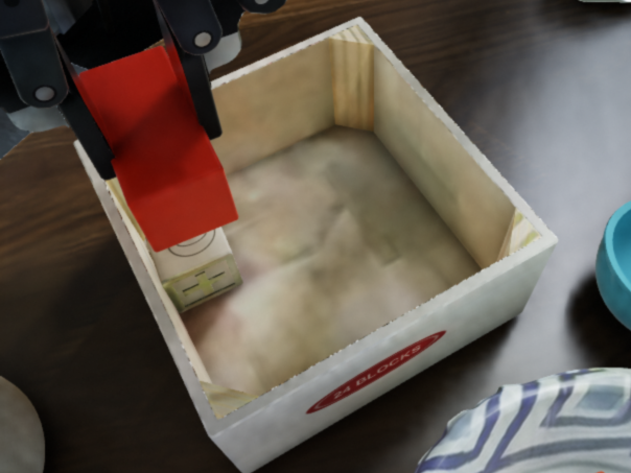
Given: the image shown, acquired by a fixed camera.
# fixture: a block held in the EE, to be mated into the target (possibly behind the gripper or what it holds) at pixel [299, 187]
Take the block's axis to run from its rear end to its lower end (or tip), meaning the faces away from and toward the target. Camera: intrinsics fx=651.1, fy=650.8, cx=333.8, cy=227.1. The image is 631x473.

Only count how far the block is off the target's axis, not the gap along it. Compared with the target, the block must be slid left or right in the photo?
Right
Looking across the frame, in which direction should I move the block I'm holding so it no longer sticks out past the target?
To the right.
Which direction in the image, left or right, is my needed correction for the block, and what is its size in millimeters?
Right, 42 mm
